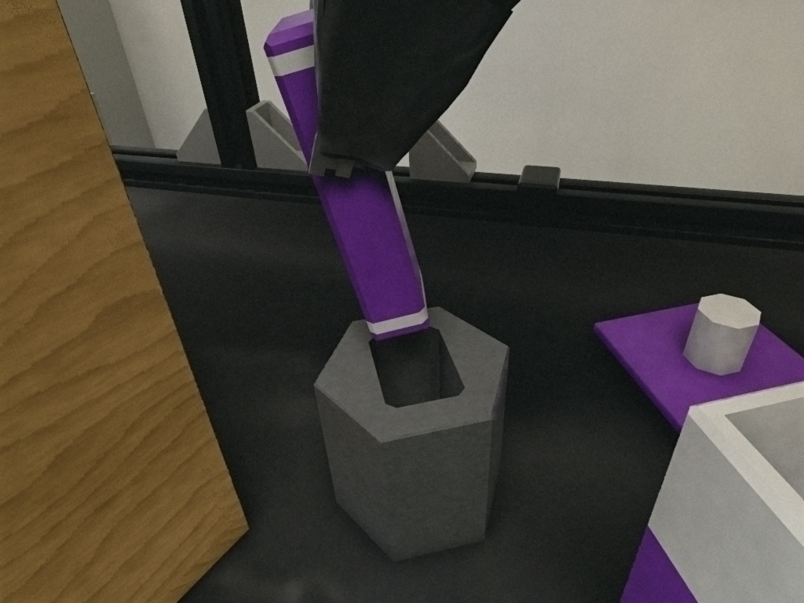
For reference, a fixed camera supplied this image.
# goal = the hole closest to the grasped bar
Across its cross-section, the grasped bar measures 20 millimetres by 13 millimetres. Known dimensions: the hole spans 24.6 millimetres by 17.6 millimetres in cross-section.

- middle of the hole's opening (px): (414, 363)
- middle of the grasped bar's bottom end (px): (400, 312)
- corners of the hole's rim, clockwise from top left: (367, 337), (436, 324), (467, 393), (386, 409)
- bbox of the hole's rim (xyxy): [367, 324, 467, 409]
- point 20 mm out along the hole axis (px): (410, 292)
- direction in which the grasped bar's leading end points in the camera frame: [0.25, 0.79, 0.56]
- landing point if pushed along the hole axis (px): (402, 339)
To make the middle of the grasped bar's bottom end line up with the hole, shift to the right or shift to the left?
right
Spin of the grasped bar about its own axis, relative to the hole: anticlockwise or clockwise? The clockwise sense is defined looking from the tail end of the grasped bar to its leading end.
clockwise
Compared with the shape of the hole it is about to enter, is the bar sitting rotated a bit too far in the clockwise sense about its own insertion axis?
Yes
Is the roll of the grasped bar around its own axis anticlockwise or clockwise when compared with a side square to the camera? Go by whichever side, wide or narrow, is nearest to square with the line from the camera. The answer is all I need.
clockwise
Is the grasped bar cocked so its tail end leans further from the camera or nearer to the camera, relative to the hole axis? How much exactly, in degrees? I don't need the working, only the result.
further, 0.8°
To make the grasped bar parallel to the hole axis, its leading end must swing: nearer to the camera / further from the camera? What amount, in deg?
further, 0.8°
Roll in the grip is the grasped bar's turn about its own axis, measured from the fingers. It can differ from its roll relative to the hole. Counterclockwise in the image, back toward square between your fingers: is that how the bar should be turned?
Yes
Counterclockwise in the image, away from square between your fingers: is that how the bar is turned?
No
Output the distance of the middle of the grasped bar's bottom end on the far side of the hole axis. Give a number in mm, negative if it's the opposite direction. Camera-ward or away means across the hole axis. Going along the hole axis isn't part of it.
9
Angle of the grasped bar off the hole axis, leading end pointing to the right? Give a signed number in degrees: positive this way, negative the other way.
11.8
